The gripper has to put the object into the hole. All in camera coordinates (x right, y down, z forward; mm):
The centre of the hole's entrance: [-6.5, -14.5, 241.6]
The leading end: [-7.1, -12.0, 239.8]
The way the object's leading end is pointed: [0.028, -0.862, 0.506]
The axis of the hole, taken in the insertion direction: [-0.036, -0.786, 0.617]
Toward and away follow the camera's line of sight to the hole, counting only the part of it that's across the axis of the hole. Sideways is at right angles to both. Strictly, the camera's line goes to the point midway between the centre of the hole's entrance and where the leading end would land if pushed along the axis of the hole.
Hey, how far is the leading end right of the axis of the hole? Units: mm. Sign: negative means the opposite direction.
-0.7
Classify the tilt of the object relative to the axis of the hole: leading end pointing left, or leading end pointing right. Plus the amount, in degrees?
Right, 4°
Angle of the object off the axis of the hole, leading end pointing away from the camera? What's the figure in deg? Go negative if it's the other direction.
-8
